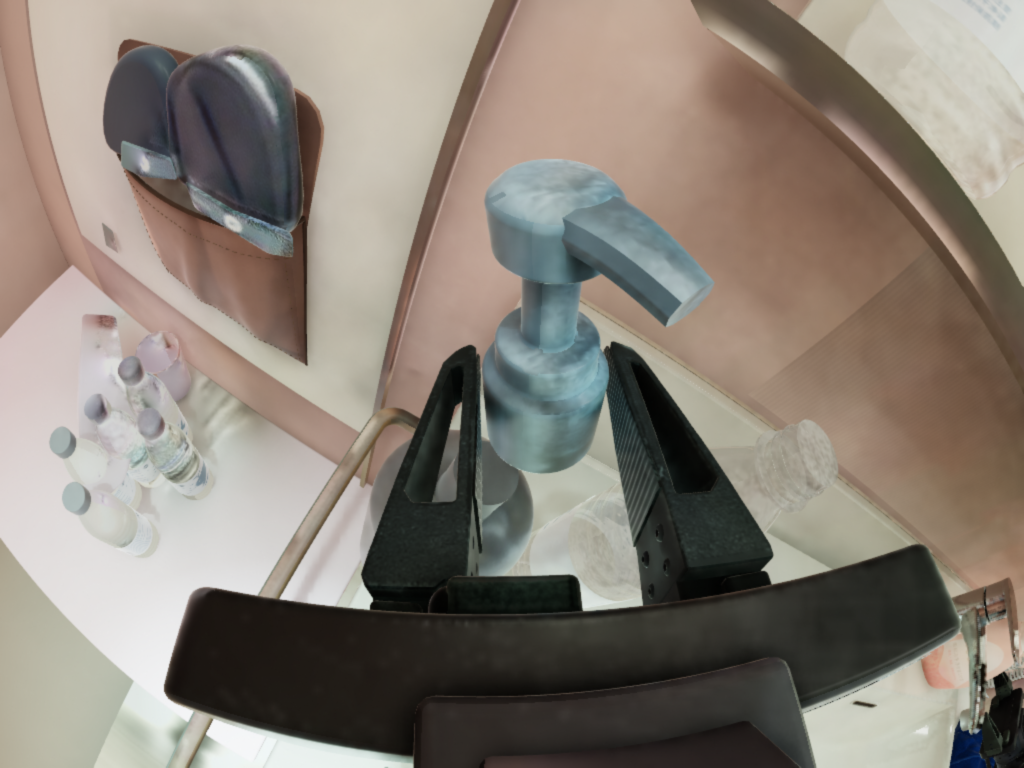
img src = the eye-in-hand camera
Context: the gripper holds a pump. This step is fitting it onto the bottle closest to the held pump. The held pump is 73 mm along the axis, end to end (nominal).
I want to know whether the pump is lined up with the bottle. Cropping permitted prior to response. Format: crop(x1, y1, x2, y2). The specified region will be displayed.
crop(410, 40, 930, 560)
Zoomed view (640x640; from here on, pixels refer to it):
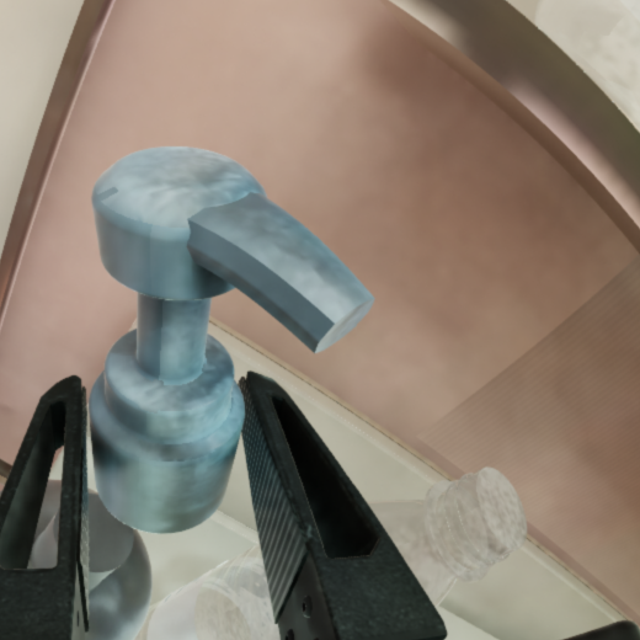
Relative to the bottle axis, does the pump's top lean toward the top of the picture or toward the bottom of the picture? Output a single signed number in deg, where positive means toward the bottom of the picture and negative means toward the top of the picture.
-7
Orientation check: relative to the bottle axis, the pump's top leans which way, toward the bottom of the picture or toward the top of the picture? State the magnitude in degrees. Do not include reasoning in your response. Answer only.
up, 7°
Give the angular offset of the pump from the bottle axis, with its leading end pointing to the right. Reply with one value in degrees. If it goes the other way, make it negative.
21
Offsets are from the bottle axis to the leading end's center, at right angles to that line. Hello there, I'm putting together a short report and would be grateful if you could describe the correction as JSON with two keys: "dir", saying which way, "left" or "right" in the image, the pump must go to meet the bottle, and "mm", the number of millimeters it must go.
{"dir": "left", "mm": 4}
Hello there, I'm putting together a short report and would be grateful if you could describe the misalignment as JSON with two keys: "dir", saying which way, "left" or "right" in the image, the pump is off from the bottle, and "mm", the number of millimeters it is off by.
{"dir": "right", "mm": 4}
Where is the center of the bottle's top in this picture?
(94, 532)
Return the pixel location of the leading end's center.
(161, 477)
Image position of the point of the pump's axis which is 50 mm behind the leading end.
(174, 296)
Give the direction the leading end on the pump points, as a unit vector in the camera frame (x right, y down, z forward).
[0.01, 0.63, 0.77]
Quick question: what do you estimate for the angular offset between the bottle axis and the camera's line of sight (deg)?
27°
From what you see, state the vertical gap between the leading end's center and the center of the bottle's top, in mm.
39 mm
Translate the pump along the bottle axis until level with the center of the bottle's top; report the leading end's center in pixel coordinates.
(106, 534)
